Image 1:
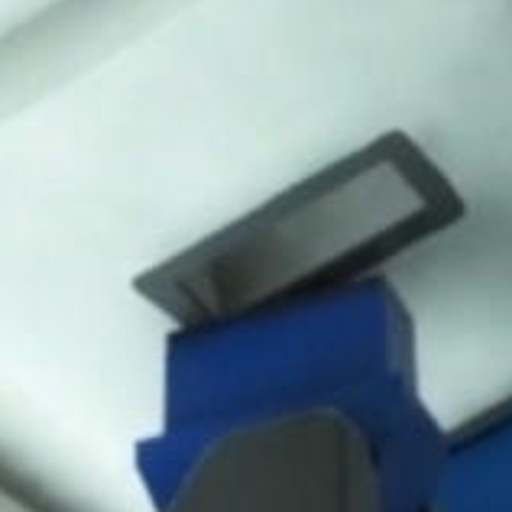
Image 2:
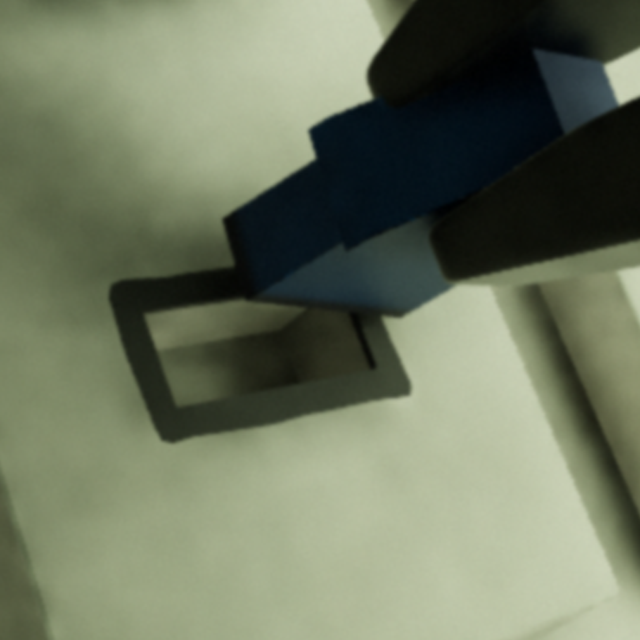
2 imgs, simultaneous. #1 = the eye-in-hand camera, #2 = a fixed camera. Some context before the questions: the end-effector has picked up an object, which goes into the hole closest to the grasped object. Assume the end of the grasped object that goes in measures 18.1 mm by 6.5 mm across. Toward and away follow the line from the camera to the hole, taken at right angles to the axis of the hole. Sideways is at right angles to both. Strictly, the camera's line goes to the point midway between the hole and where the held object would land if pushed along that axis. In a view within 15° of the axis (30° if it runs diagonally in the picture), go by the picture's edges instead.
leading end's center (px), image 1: (289, 326)
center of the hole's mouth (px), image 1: (302, 246)
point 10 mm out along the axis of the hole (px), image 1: (331, 344)
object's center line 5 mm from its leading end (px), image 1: (290, 379)
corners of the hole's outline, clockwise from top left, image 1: (171, 281), (388, 157), (433, 211), (223, 329)
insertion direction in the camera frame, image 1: [-0.22, -0.74, 0.63]
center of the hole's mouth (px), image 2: (264, 340)
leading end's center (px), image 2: (315, 270)
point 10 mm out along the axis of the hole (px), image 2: (344, 279)
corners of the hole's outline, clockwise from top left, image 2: (140, 309), (343, 280), (379, 369), (175, 409)
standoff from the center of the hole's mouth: 3.2 mm
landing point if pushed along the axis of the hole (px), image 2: (290, 289)
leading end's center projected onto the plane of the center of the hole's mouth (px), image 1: (280, 295)

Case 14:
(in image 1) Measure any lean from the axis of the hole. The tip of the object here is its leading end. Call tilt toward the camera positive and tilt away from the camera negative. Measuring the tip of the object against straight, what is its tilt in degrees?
+3°

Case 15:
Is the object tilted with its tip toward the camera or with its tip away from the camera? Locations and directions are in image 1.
It's tilted 3° with its tip toward the camera.

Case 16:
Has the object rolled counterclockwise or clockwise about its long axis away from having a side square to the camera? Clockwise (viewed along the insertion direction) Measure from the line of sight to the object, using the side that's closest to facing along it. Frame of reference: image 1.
counterclockwise

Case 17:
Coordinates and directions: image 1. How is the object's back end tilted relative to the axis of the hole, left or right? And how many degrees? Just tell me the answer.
left, 12°

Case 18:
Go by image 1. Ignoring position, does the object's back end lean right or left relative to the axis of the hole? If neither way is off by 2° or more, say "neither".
left

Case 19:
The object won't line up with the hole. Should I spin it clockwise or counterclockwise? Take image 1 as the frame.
Spin it 6° counterclockwise.

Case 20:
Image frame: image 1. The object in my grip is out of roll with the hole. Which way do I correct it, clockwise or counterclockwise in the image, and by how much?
Counterclockwise, by 6°.

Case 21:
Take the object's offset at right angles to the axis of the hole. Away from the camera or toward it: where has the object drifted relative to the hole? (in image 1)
Away from it

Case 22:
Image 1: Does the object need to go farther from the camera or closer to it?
Closer to the camera, by 4.8 mm.

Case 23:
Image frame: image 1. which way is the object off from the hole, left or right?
left

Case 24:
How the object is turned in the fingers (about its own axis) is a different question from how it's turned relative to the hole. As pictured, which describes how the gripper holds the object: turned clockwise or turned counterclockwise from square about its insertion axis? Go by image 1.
It's held turned clockwise from square.

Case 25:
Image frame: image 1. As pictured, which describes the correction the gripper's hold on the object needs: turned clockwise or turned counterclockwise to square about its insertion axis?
It needs to be turned counterclockwise.
